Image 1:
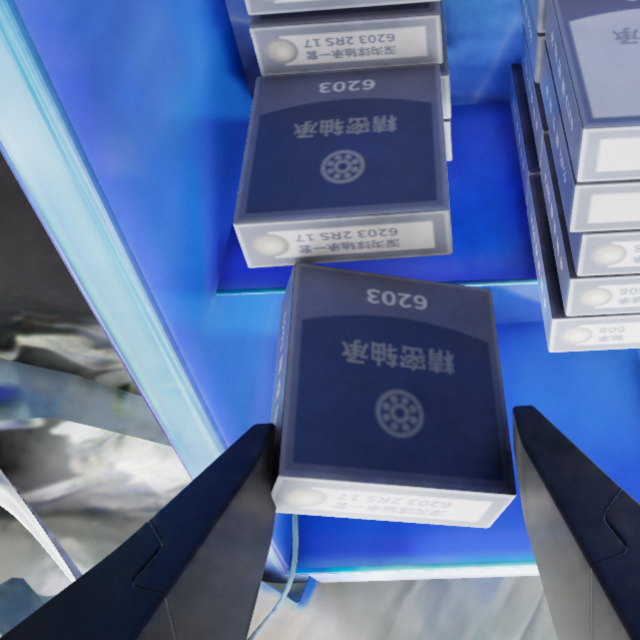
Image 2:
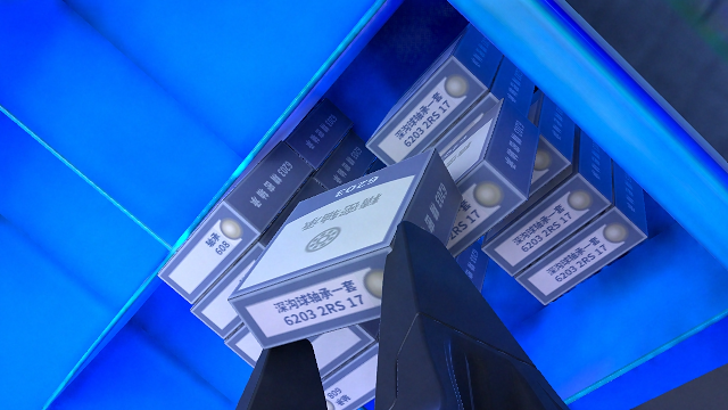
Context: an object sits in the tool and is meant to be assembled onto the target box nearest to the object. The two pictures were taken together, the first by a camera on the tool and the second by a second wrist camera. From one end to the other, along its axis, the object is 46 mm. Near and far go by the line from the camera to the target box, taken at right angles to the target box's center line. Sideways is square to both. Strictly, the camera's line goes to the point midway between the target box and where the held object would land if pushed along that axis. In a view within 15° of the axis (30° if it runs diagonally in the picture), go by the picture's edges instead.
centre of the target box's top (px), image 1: (367, 147)
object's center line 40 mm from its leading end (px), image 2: (328, 287)
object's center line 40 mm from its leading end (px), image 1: (389, 474)
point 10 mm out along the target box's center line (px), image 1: (367, 176)
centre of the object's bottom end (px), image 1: (386, 295)
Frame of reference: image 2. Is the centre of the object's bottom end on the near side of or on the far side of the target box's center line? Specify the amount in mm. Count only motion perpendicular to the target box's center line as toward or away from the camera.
far side, 5.3 mm
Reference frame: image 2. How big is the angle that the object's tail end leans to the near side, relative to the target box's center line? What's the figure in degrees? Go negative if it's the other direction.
-1
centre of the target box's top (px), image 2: (423, 119)
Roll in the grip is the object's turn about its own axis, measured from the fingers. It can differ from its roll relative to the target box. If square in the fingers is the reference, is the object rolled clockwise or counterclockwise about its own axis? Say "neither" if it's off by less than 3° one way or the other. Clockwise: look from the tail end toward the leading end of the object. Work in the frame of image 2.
clockwise
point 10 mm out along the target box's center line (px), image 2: (416, 131)
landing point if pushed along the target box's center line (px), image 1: (386, 142)
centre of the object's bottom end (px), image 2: (377, 199)
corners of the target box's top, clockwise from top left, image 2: (451, 53), (490, 89), (397, 177), (362, 145)
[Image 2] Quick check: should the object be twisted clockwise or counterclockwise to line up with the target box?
counterclockwise
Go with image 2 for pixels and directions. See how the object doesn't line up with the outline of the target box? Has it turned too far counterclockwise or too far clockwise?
clockwise
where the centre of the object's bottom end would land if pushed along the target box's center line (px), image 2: (416, 132)
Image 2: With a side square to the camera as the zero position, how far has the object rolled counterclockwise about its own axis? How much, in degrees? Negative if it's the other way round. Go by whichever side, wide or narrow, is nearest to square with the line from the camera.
-35
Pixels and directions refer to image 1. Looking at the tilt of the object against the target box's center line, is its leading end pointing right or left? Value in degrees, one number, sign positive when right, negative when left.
-1
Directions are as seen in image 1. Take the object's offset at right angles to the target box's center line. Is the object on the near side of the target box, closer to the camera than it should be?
Yes
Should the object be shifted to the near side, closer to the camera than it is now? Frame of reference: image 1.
No
